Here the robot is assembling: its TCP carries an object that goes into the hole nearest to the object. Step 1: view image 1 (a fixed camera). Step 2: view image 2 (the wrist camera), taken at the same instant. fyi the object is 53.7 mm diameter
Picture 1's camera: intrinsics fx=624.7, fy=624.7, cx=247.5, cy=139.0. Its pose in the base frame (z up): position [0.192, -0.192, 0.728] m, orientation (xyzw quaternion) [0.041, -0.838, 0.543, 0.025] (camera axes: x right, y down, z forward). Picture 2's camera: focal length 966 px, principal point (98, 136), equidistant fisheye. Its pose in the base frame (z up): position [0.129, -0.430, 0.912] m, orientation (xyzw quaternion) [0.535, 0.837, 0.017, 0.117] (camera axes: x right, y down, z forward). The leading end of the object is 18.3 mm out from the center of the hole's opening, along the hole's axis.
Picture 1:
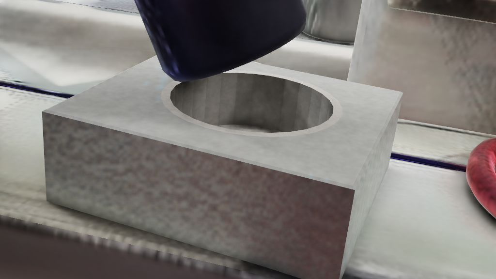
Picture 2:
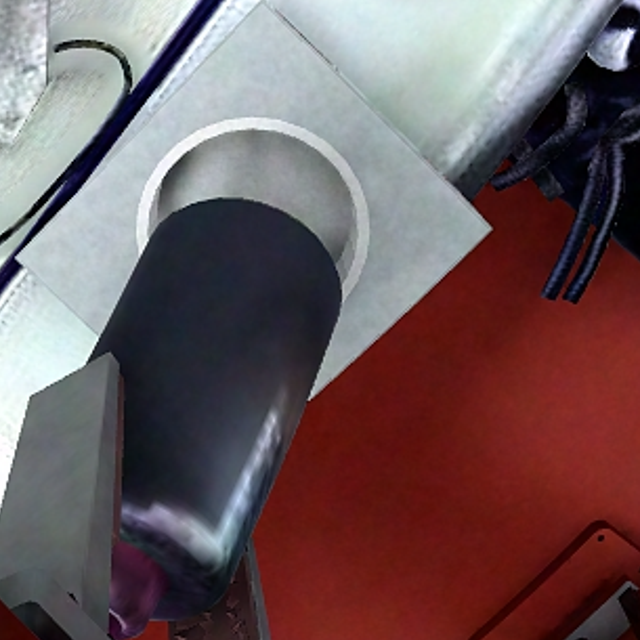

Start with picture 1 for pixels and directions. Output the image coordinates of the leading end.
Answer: (238, 50)

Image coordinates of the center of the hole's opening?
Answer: (252, 99)

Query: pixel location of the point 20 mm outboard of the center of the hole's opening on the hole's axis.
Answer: (257, 46)

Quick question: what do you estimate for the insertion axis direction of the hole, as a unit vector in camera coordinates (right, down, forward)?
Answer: [-0.09, 0.91, 0.41]

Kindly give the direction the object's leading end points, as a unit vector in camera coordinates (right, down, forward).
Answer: [0.37, 0.87, 0.33]

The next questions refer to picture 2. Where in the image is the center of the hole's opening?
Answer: (252, 233)

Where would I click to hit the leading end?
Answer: (245, 274)

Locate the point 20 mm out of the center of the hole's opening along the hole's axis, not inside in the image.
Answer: (250, 252)

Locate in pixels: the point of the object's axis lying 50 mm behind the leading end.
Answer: (186, 410)

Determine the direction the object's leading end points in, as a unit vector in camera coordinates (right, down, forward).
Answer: [0.38, -0.52, 0.77]

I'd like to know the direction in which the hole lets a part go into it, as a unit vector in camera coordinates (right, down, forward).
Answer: [0.18, -0.15, 0.97]

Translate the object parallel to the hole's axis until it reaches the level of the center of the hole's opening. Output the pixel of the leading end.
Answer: (247, 255)

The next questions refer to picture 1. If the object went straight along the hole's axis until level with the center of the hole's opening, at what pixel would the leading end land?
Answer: (234, 99)

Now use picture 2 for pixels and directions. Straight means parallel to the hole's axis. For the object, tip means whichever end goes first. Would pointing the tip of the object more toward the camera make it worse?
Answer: Yes

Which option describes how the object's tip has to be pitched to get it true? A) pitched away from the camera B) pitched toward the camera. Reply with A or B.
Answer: A

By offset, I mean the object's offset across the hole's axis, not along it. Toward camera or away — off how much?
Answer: 6.6 mm away from the camera.

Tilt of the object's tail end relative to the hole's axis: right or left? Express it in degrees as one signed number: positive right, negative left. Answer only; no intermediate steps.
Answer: -11

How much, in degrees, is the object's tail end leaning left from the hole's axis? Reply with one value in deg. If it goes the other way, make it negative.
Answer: 11

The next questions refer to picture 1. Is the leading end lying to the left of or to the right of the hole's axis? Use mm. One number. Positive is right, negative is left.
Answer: -6.5

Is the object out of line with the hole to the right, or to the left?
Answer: left
